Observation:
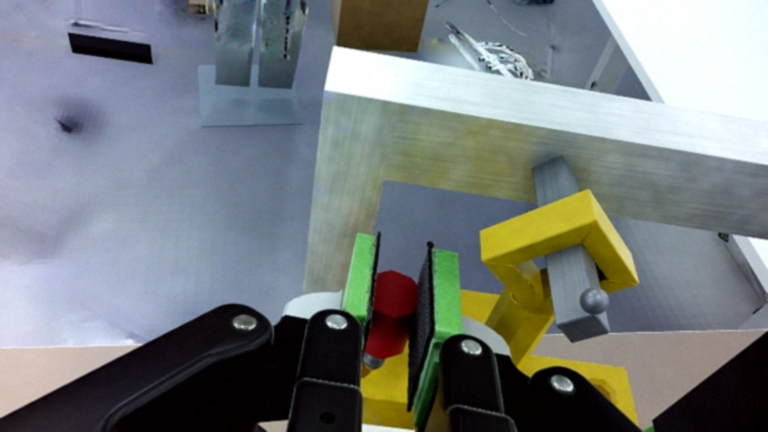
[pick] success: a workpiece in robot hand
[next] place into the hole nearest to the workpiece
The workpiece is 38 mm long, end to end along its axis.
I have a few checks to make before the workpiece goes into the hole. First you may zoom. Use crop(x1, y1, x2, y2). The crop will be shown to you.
crop(290, 282, 440, 432)
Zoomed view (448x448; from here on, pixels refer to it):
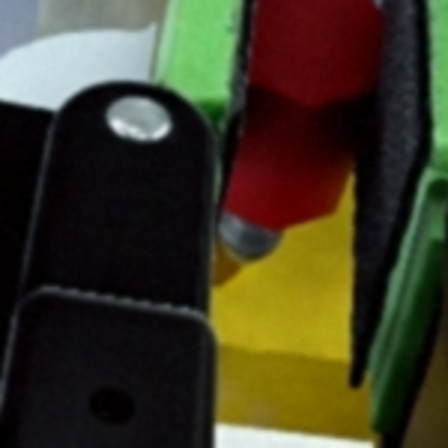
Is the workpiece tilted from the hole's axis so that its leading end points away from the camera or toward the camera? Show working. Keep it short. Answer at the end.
If it were straight, the workpiece would be seen about 28° from end-on
It's seen about 33° from end-on
Its rear end leans 33 - 28 = 5° away from the camera, so its leading end points toward the camera
Answer: toward
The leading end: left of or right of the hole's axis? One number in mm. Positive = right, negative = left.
+4.0
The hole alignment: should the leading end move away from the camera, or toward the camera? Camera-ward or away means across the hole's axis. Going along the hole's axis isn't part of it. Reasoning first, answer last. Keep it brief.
Leading end at (244, 250), hole at (208, 241)
Gap along the axis ≈ 8.2 mm
Pushed straight in, it lands at (233, 285)
Its miss has a component of 34.0 px toward the camera
Scale that way ≈ 8.24 px/mm
Offset = 34.0 / 8.24 = 4.1 mm
Answer: away
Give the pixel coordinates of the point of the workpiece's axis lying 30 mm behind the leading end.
(293, 82)
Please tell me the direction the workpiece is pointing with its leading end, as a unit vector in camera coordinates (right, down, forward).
[-0.17, 0.71, 0.69]
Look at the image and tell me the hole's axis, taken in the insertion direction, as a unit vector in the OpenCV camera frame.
[-0.16, 0.65, 0.74]
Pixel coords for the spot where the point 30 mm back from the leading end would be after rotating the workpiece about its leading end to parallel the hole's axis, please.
(290, 102)
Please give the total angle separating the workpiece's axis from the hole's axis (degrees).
4°
